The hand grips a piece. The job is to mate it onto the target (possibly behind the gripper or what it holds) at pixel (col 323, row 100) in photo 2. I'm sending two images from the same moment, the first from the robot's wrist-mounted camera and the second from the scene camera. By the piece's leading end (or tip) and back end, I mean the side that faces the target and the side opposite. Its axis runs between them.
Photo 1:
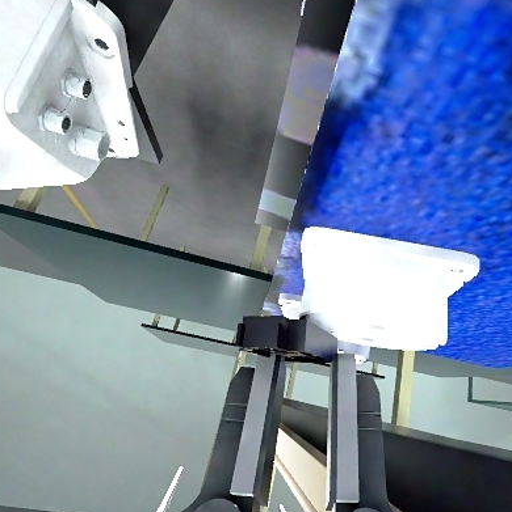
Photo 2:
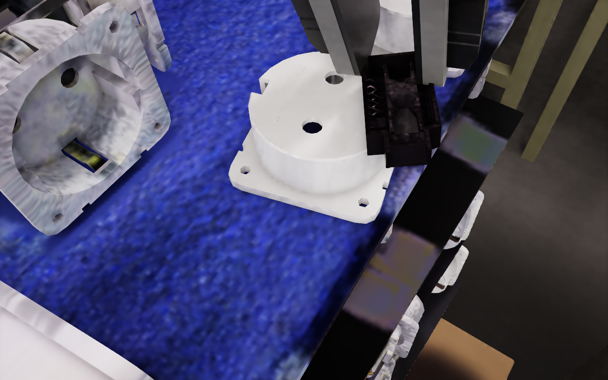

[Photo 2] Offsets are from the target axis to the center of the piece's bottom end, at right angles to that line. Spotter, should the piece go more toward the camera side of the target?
No
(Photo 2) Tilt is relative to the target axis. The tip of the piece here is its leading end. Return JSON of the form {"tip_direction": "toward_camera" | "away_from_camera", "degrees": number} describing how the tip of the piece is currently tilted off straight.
{"tip_direction": "toward_camera", "degrees": 2}
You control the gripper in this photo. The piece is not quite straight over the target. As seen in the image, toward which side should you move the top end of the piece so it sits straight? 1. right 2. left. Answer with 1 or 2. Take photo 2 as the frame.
1
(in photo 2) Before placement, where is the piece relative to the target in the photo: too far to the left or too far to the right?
It's too far to the right.
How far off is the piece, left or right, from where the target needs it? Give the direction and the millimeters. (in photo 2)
20 mm right
